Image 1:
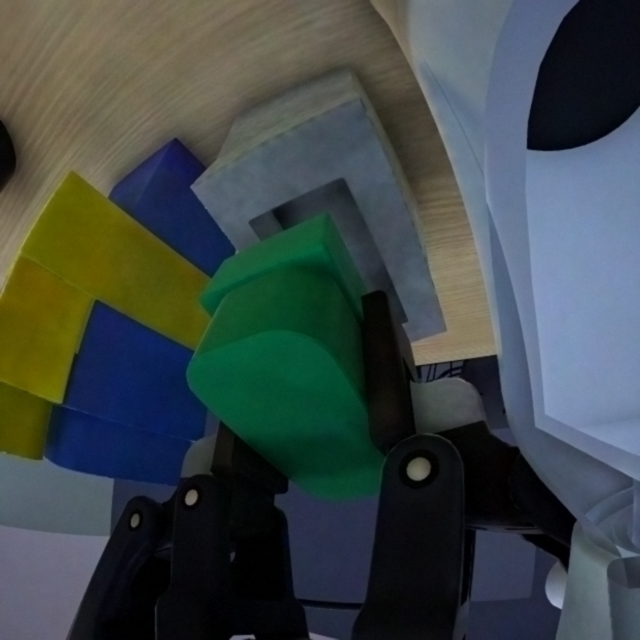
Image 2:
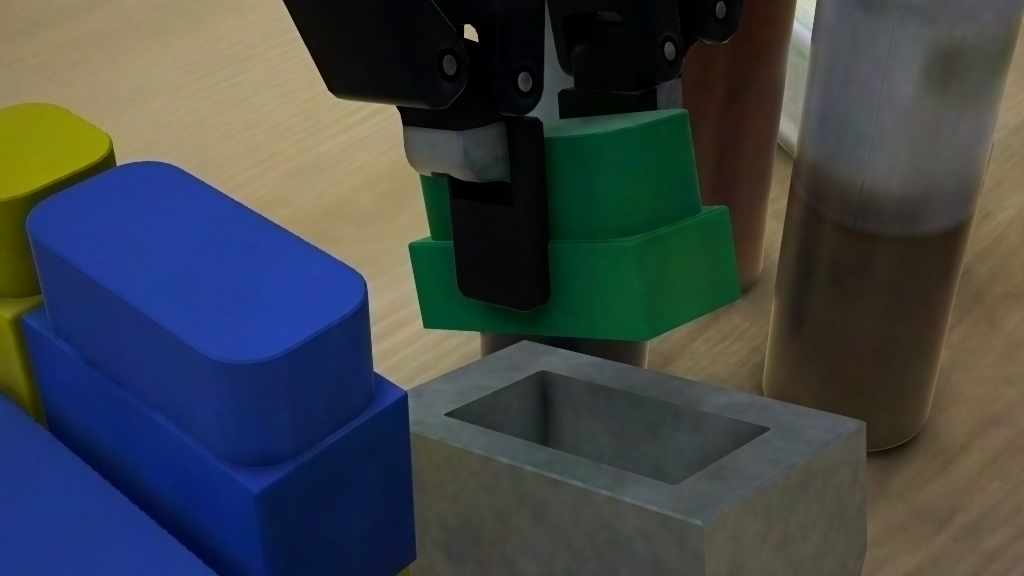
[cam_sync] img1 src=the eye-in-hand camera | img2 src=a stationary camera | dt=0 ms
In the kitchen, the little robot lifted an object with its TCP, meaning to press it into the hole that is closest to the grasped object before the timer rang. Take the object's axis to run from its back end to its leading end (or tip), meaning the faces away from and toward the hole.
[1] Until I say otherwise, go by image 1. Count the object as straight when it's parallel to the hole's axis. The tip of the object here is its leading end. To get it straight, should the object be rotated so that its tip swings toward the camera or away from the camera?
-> Toward the camera

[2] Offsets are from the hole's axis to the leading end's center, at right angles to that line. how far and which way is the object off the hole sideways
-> 4.0 mm left

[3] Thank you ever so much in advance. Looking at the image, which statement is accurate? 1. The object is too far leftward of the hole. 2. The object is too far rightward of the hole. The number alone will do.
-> 1

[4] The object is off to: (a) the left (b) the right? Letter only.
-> a

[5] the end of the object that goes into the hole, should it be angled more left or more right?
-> left
